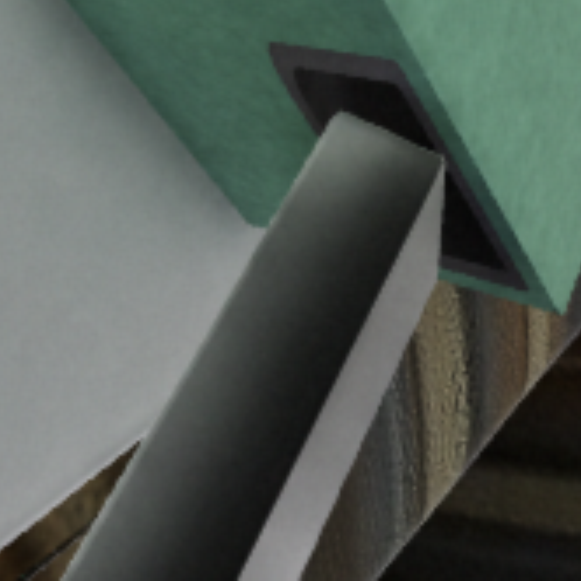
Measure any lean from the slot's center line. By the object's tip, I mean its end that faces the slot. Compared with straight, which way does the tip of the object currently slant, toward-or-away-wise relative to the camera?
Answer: Toward the camera

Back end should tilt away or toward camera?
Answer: toward

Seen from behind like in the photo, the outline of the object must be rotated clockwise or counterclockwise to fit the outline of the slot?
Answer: counterclockwise

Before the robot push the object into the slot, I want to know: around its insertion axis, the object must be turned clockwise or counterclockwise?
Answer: Counterclockwise
